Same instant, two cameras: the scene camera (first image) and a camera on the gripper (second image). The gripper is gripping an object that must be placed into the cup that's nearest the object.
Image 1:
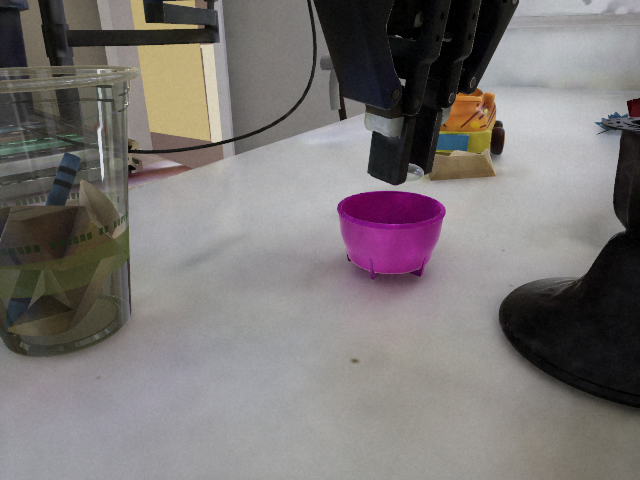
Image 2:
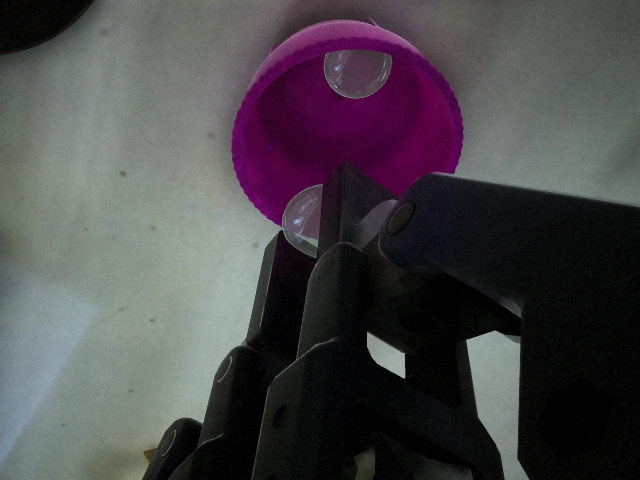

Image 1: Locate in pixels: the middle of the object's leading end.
(404, 177)
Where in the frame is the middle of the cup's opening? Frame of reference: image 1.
(390, 206)
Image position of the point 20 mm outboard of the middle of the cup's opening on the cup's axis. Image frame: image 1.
(392, 170)
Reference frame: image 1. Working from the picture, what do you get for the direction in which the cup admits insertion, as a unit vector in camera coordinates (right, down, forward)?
[0.02, 0.92, 0.39]
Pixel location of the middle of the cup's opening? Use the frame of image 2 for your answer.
(348, 154)
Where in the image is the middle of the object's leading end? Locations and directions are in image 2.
(324, 216)
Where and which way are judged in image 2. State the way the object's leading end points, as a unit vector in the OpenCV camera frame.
[-0.06, -0.64, 0.76]
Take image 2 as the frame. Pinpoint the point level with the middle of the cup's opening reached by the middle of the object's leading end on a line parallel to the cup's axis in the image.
(321, 183)
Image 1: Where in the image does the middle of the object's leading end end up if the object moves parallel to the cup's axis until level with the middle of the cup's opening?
(403, 201)
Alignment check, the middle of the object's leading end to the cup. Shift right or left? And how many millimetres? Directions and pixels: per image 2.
right, 8.1 mm
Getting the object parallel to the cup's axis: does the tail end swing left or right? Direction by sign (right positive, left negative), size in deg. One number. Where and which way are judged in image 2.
0
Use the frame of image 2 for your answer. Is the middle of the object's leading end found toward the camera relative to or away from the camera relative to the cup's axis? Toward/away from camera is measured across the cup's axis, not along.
away
